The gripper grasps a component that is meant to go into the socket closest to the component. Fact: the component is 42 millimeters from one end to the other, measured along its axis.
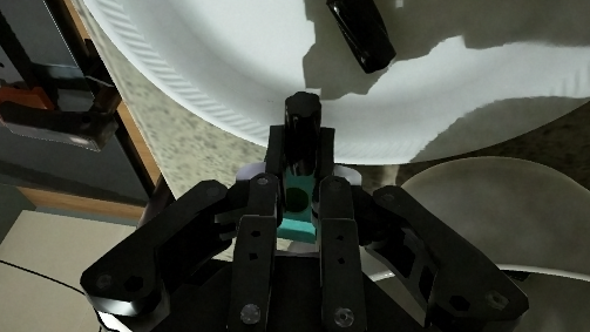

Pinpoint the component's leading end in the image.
(301,166)
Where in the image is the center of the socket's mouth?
(294,199)
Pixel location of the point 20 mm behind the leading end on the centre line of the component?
(301,138)
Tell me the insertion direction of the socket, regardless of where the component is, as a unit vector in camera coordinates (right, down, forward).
[0.07, 0.60, 0.79]
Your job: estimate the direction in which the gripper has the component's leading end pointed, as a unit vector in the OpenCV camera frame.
[0.06, 0.65, 0.75]
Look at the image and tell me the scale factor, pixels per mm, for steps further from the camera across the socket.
1.5
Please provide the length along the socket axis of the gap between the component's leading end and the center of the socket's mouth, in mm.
37.9
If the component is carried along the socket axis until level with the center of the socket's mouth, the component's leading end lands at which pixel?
(302,205)
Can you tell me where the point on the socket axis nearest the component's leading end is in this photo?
(292,159)
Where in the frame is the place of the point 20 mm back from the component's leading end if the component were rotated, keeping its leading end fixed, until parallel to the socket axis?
(300,140)
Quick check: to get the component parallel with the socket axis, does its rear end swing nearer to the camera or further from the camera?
nearer
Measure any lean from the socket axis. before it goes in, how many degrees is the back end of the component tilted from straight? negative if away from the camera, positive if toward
-3.7°
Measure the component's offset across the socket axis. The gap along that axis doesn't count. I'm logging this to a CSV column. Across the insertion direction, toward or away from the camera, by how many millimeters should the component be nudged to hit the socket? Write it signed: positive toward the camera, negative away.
-4.0
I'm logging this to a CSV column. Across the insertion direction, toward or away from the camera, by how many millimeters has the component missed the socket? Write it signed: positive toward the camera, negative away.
4.0
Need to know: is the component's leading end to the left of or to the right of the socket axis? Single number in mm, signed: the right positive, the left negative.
4.3
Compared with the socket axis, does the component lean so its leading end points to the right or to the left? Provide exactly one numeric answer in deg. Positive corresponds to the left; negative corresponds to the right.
0.7
